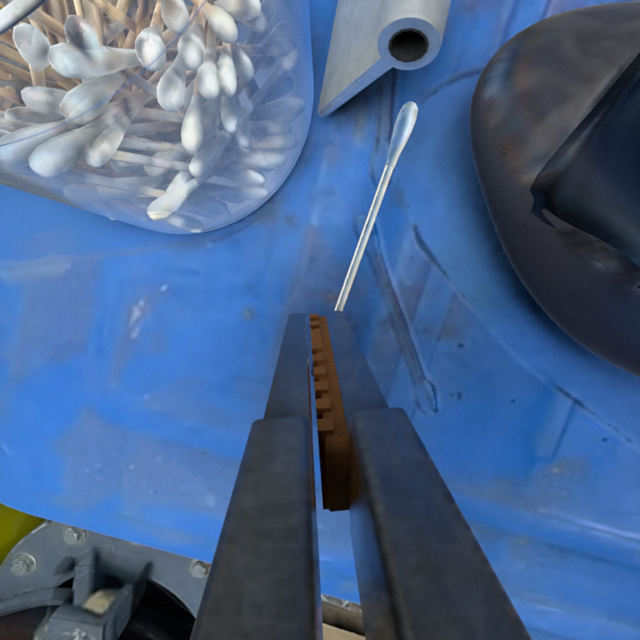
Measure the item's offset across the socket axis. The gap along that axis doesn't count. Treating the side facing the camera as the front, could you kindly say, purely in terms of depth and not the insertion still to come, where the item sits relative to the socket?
Behind it

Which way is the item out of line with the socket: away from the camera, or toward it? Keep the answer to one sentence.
It is out of line away from the camera.

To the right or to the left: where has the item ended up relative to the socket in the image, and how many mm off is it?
To the right, 3 mm

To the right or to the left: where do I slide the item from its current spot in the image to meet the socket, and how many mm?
To the left, 3 mm

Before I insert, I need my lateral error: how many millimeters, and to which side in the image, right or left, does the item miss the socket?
3 mm, right

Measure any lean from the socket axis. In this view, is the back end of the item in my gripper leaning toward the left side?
Yes

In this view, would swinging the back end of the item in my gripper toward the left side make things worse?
Yes

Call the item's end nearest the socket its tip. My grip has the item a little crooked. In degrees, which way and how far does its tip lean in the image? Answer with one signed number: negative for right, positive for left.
-8°
